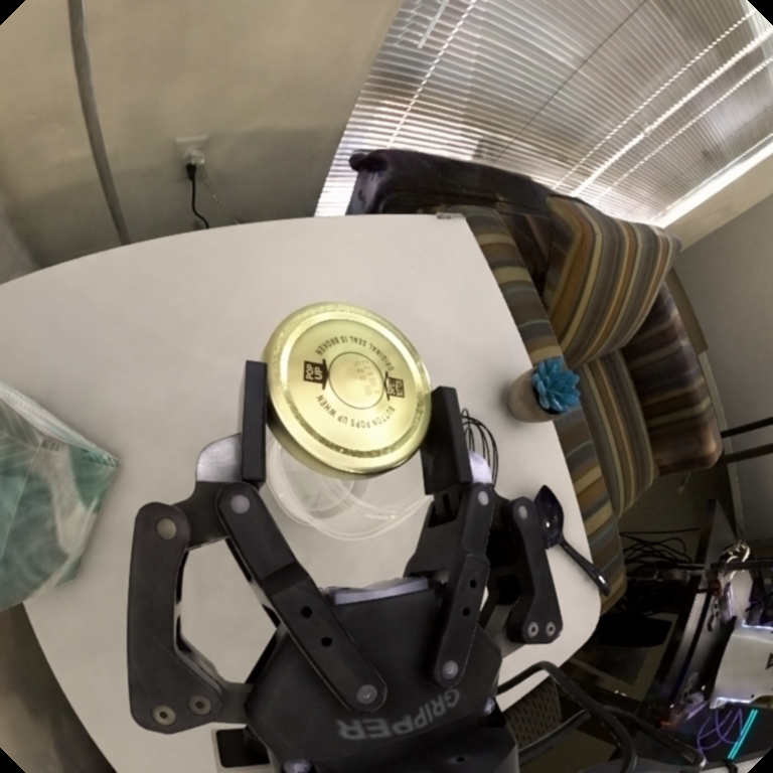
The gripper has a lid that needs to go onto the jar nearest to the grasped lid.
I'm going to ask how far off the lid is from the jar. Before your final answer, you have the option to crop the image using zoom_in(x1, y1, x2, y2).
zoom_in(170, 220, 530, 580)
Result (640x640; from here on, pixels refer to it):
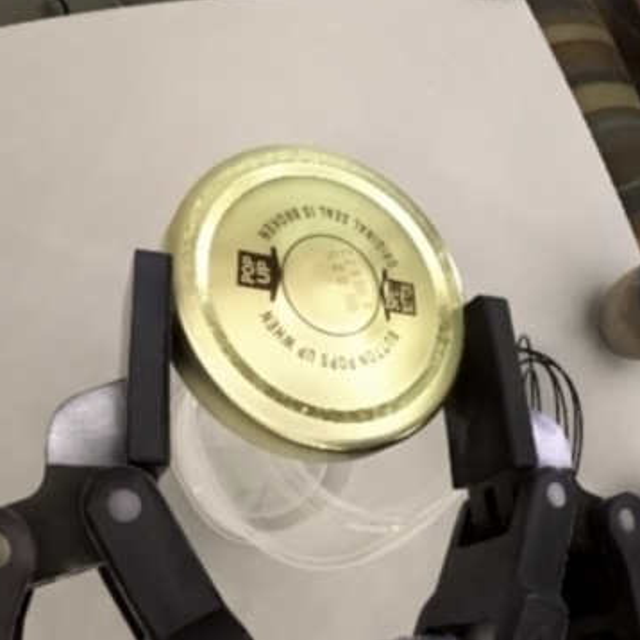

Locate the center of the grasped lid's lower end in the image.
(312, 302)

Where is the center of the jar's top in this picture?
(392, 399)

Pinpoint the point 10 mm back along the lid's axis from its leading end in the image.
(333, 282)

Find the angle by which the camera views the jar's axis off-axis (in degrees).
24°

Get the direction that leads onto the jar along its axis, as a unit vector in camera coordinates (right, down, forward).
[-0.36, 0.28, 0.89]

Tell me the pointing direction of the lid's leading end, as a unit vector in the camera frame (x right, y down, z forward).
[-0.50, 0.39, 0.77]

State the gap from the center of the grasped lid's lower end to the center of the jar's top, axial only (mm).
13.5 mm

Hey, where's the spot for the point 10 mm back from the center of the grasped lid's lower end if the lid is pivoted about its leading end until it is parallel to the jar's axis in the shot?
(325, 288)

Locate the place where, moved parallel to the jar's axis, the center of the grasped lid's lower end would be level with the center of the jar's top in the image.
(296, 318)

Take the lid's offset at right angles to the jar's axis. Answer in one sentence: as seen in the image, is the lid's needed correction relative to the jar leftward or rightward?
Its needed correction is rightward.

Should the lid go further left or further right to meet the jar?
right

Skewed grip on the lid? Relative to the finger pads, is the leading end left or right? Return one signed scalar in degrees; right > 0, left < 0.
-3

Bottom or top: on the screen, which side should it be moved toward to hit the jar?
bottom

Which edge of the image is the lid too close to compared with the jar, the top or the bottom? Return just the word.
top

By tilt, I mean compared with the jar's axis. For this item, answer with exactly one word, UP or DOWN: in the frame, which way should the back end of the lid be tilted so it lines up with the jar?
DOWN

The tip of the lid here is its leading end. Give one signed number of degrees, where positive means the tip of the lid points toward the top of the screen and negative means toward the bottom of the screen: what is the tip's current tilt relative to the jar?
-8
